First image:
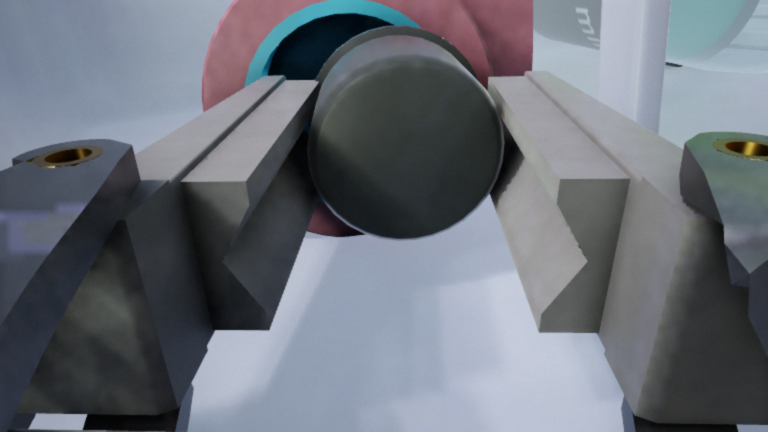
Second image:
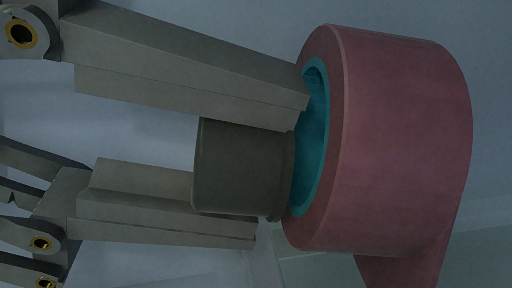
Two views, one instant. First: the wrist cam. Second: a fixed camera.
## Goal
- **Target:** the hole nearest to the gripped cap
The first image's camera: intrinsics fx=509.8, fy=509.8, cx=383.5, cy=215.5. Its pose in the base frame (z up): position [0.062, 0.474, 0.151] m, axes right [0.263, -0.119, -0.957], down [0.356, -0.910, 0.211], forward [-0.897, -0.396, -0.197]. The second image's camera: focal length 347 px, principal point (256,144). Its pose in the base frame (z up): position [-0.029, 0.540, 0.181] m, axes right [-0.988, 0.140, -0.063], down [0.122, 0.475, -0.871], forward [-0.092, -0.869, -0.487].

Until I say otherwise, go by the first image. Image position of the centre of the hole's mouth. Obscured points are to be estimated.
(350,112)

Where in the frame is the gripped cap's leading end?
(396,116)

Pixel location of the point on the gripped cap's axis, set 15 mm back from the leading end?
(402,139)

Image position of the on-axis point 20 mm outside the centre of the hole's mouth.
(349,141)

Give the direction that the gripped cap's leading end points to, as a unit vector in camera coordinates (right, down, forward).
[-0.06, -0.46, 0.89]

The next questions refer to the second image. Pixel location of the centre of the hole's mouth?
(301,136)

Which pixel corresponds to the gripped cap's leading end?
(279,161)

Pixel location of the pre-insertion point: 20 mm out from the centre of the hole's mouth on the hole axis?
(235,129)

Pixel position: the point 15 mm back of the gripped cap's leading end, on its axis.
(232,157)

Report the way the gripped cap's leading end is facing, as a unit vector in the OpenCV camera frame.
[0.99, 0.10, 0.13]

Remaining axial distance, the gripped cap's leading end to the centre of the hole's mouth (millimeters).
4.7 mm

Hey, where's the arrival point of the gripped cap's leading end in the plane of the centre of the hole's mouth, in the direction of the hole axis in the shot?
(293,163)

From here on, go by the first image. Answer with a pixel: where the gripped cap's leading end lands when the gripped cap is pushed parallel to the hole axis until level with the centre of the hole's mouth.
(394,110)

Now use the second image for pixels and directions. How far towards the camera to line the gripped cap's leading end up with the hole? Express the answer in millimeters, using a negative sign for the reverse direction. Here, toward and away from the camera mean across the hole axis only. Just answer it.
+5.4

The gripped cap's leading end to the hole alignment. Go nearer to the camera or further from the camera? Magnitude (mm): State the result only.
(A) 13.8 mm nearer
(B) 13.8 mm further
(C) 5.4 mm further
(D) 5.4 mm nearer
D

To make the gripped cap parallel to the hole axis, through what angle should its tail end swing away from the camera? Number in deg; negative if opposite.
0
